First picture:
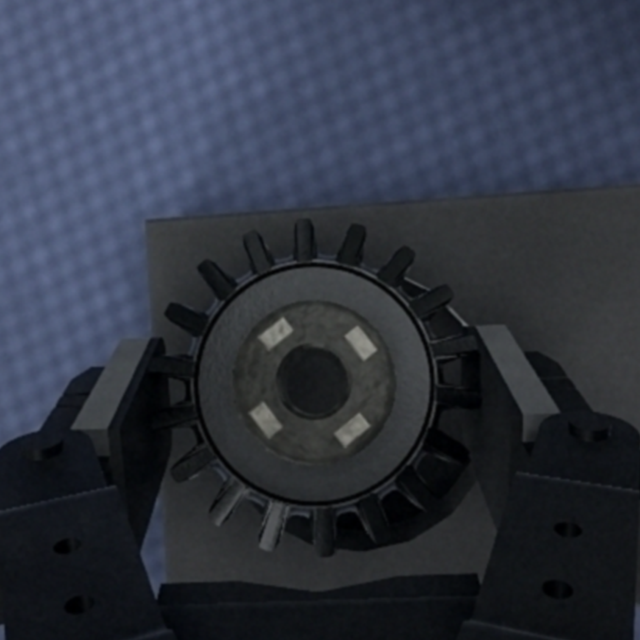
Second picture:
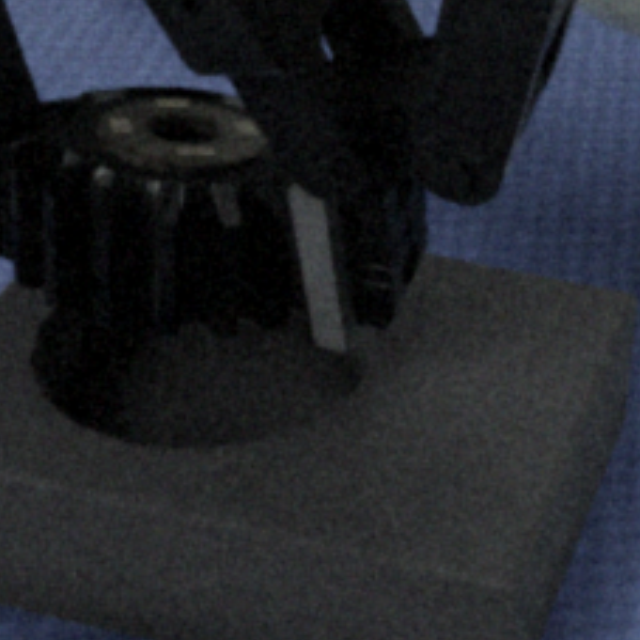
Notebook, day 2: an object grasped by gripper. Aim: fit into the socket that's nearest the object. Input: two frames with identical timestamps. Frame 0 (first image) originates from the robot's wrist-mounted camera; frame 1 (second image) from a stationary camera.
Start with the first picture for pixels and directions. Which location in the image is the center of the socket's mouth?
(352, 408)
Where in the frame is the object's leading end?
(315, 385)
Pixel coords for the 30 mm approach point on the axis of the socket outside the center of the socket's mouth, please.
(348, 436)
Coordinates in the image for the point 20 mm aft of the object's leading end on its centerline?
(314, 381)
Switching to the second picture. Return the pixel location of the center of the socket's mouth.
(206, 343)
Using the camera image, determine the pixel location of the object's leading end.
(180, 262)
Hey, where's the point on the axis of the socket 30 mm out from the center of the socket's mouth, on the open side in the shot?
(188, 177)
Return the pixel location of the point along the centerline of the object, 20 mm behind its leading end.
(183, 144)
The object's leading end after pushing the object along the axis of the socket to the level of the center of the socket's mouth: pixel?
(187, 316)
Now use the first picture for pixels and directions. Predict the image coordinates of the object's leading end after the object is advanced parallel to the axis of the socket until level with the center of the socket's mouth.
(318, 378)
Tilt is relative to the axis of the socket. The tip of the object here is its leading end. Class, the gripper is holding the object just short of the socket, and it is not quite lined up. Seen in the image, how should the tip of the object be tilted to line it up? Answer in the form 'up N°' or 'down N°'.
up 9°
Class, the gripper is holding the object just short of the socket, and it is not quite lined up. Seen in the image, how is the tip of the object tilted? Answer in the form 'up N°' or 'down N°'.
down 9°
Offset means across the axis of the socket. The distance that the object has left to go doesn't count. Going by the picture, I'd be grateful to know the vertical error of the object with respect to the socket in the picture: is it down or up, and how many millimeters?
Up, 5.4 mm
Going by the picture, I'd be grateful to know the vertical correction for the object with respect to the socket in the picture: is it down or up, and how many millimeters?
Down, 5.4 mm
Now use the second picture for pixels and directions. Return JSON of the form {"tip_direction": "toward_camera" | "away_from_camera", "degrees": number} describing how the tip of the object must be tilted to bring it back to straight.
{"tip_direction": "away_from_camera", "degrees": 6}
